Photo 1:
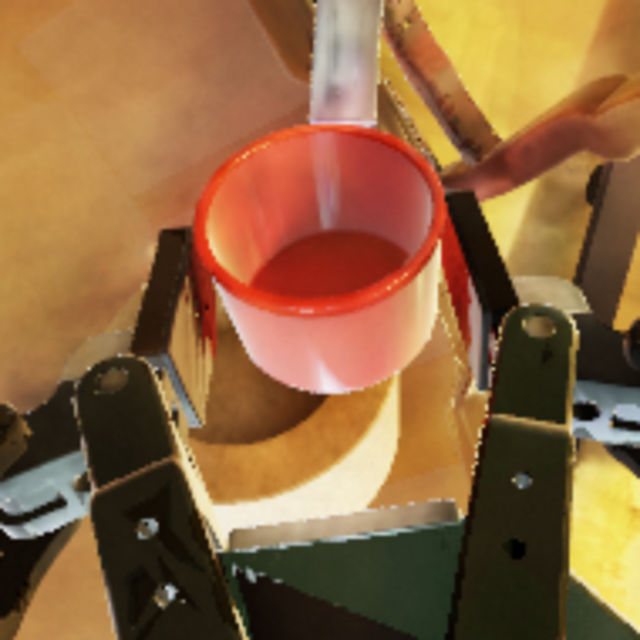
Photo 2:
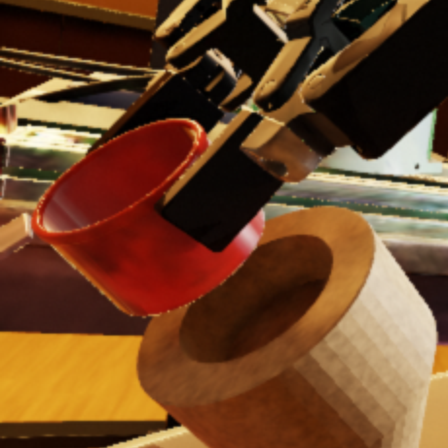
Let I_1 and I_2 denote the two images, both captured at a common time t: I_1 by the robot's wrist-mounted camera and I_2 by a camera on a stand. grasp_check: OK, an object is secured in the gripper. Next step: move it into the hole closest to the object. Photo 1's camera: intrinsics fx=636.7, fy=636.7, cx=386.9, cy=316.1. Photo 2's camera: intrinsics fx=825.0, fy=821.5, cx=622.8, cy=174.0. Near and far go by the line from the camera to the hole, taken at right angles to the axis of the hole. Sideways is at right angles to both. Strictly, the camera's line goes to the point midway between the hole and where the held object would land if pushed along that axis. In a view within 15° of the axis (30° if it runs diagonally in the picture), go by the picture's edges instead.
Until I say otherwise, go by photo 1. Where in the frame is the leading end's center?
(337, 305)
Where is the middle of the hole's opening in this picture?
(245, 353)
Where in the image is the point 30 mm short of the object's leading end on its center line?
(322, 223)
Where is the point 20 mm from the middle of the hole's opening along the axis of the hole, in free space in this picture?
(227, 308)
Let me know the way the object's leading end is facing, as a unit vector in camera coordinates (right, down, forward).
[0.04, 0.56, 0.83]
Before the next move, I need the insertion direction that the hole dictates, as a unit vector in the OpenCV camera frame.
[0.02, 0.57, 0.82]
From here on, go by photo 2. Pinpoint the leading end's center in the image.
(192, 255)
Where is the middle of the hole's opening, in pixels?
(256, 294)
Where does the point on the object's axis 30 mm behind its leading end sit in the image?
(130, 187)
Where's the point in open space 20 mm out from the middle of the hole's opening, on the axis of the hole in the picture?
(217, 250)
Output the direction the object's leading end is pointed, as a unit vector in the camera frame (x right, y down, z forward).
[0.29, 0.73, 0.62]
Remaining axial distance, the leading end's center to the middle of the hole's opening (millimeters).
10.7 mm
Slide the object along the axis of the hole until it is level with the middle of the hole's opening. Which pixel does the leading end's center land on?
(213, 277)
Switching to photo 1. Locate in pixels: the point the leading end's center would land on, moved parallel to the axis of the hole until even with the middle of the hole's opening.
(340, 329)
